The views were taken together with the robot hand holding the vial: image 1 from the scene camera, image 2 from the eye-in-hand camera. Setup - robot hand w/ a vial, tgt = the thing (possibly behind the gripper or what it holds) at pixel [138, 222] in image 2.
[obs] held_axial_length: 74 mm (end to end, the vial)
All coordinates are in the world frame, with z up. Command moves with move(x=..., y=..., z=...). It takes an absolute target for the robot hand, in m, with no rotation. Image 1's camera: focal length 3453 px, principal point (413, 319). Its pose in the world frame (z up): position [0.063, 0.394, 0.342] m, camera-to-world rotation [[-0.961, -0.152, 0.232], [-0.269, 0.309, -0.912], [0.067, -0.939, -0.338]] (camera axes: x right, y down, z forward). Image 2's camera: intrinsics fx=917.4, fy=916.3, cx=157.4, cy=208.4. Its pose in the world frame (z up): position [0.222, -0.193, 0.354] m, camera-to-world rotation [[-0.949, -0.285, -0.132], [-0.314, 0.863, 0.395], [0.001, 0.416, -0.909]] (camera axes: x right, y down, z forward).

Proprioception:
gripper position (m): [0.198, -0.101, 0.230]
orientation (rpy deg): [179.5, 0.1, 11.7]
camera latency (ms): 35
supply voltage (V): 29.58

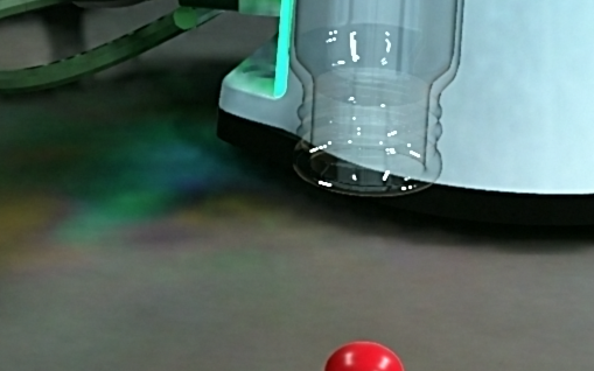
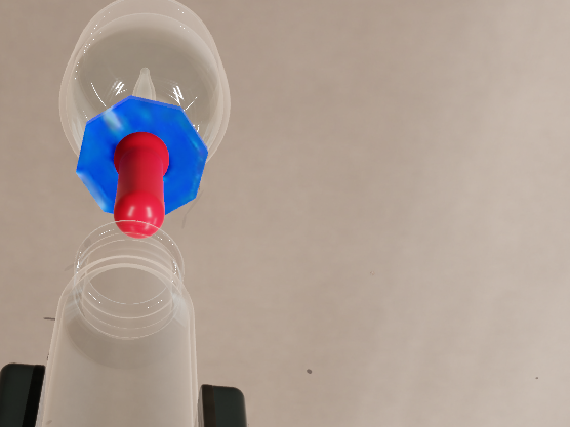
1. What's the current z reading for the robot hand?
0.230
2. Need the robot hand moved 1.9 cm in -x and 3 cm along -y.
move(x=0.179, y=-0.131, z=0.230)
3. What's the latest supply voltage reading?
29.58 V
